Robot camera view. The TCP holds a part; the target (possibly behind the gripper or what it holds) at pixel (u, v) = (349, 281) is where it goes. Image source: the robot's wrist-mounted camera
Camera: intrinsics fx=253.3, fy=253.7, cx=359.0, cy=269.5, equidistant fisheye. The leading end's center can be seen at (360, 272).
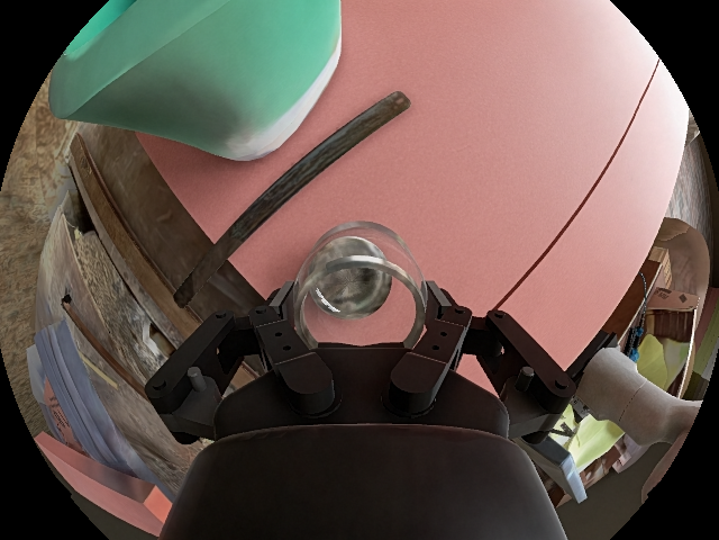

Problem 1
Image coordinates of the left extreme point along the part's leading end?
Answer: (311, 272)
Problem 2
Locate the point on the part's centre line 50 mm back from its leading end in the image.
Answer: (359, 309)
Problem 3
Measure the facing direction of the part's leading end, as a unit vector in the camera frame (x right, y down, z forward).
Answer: [0.01, -0.38, 0.92]
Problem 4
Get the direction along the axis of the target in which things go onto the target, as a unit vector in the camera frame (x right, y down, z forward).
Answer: [-0.02, -0.20, 0.98]
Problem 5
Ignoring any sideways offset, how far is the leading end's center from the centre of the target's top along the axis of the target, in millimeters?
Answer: Unclear from nearly end-on: probably 11 to 32 mm. A look from the side would help.
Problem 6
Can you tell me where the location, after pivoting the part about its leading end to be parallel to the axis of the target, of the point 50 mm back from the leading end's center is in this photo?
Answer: (362, 293)
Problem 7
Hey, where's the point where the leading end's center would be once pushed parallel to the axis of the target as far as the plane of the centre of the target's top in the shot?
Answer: (360, 267)
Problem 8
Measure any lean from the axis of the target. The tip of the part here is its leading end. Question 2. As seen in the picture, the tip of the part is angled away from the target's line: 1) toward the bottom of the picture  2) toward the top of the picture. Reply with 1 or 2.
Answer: 2
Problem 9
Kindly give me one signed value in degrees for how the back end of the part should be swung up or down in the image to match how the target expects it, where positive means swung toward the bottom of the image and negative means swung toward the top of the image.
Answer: -11°
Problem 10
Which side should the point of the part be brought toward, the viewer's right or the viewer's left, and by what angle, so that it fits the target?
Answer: The viewer's left, 2°
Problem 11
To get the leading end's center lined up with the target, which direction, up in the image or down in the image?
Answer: down
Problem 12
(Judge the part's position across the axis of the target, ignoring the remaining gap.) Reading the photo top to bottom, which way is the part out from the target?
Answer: Toward the top
